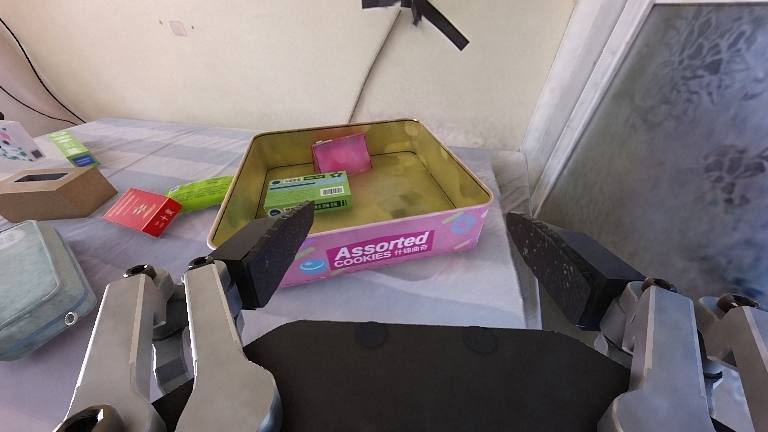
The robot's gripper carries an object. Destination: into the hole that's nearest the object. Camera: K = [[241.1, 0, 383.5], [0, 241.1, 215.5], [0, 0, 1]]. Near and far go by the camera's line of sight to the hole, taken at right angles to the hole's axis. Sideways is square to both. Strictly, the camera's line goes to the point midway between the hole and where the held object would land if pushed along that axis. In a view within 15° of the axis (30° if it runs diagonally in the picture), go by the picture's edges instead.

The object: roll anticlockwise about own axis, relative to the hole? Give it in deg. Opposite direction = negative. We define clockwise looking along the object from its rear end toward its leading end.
-5
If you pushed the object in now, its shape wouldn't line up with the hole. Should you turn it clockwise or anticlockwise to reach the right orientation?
Turn it anticlockwise.
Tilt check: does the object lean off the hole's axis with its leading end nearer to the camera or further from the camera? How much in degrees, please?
7 degrees further
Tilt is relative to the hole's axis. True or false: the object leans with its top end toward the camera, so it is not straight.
True
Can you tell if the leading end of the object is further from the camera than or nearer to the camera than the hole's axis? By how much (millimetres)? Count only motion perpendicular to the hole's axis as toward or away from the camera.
Hard to tell from this view: somewhere between 1 mm nearer and 14 mm further. A closer look or another angle would help.
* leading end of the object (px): (18,157)
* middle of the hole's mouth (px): (41,177)
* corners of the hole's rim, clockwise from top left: (12,182), (26,175), (69,172), (57,179)
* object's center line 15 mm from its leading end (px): (9,147)
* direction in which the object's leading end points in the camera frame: [-0.14, 0.76, 0.63]
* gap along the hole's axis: 31 mm
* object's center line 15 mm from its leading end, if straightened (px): (7,147)
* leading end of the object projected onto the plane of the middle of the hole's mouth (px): (39,177)
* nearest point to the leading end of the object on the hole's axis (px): (20,158)
